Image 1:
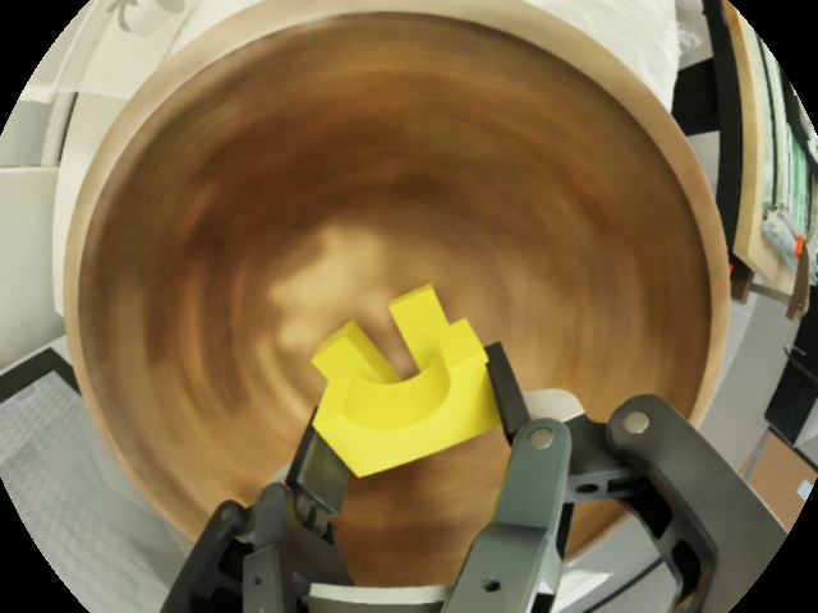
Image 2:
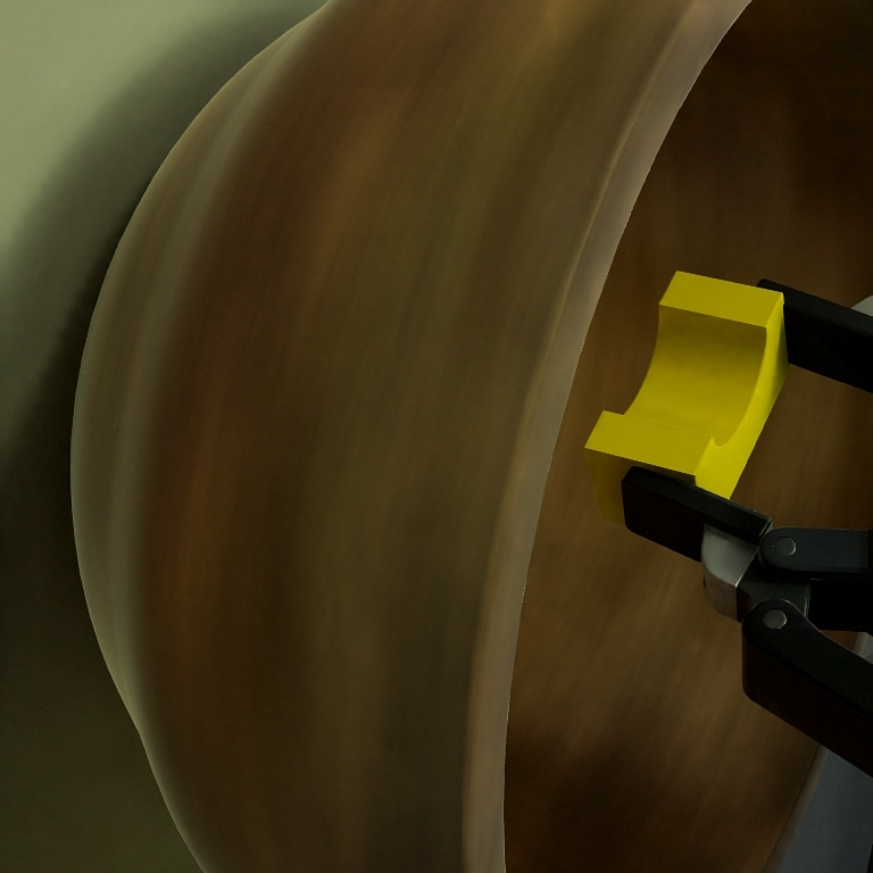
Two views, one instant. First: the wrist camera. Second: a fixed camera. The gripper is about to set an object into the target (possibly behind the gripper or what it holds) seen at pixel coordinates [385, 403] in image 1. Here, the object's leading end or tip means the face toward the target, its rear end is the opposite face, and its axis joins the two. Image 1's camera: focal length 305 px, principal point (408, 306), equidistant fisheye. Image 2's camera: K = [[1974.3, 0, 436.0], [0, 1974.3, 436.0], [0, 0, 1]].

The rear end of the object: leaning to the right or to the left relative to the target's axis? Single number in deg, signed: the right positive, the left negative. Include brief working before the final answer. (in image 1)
Leading end at (410, 379)
20 mm back along its center line: (412, 409)
If it were straight, that would be at (411, 408)
The difference has a component of 1.1 px to the right
At about 2.9 px/mm, that's 1.1 / 2.9 = 0.4 mm
Its rear end leans asin(0.4 / 20) = 1° that way, so its leading end points to the left
Answer: +1

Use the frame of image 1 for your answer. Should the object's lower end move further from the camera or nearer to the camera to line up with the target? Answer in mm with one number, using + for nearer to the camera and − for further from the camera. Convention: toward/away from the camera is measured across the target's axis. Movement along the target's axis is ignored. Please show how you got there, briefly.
Image 1: leading end at (410, 379), target at (385, 403)
Image 2: leading end at (637, 393), target at (591, 462)
Let g be the gap along the axis, d the offset away from image 1's camera, and s the offset to the right in image 1
s ≈ 10.1 mm
In image 1 it looks -10.5 mm out along the axis: 0.58 g + 0.82 d - 0.05 s = -10.5
In image 2 it looks 7.2 mm out along the axis: 0.93 g + 0.17 d + 0.33 s = 7.2
Solving: g = 7.3 mm, d = -17.4 mm
Answer: -17.4

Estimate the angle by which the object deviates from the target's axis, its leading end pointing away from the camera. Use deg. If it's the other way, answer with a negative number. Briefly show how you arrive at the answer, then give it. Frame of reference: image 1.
If it were straight, the object would be seen about 31° from end-on
It's seen about 32° from end-on
Its rear end leans 32 - 31 = 1° further from the camera, so its leading end points nearer to the camera
Answer: -1
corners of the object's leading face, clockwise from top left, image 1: (329, 380), (465, 317), (491, 376), (365, 429)
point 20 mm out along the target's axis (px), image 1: (383, 431)
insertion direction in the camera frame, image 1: [-0.01, -0.29, 0.96]
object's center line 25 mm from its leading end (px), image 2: (730, 415)
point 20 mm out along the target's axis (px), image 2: (663, 480)
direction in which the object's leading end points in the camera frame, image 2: [-0.88, -0.23, 0.42]
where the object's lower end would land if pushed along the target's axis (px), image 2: (611, 387)
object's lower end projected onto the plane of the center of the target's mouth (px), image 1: (410, 371)
